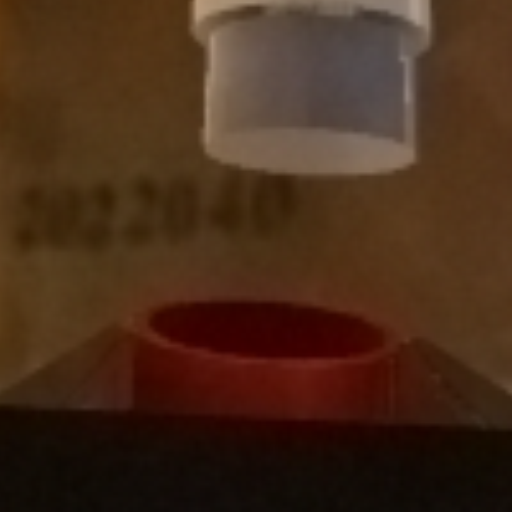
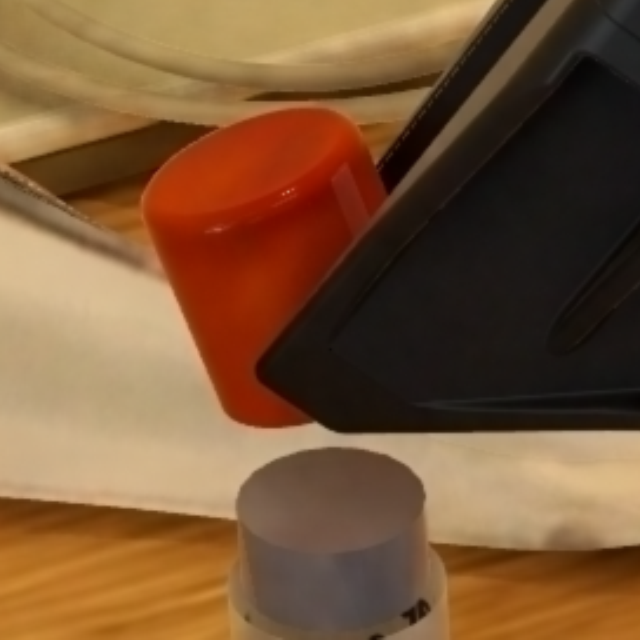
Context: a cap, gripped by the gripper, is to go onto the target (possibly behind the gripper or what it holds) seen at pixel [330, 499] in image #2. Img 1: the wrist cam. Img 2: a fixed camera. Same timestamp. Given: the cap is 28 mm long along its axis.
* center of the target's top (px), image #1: [309, 153]
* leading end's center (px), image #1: [267, 328]
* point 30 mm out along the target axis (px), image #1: [300, 503]
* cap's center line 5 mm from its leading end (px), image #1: [264, 386]
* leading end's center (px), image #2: [331, 365]
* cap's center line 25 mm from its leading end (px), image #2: [255, 178]
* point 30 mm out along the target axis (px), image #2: [317, 277]
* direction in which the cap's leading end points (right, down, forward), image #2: [0.36, 0.86, 0.36]
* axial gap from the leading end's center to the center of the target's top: 16.0 mm
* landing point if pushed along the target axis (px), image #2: [338, 481]
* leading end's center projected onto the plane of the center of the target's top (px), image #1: [274, 151]

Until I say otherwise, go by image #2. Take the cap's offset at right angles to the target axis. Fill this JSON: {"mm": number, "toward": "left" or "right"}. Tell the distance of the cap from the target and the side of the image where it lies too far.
{"mm": 1.0, "toward": "right"}

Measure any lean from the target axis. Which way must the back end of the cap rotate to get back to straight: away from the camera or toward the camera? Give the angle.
Toward the camera, 6°

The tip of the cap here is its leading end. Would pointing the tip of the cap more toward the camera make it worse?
Yes

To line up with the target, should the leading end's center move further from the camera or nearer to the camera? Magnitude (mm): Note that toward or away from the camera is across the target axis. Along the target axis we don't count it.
nearer, 3.5 mm

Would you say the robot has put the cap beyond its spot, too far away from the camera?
Yes

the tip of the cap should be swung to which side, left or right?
left

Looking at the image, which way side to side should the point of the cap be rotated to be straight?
Left

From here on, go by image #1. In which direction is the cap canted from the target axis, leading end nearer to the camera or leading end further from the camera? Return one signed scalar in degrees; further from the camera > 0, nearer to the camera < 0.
-18

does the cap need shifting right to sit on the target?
yes

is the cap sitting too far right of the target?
no
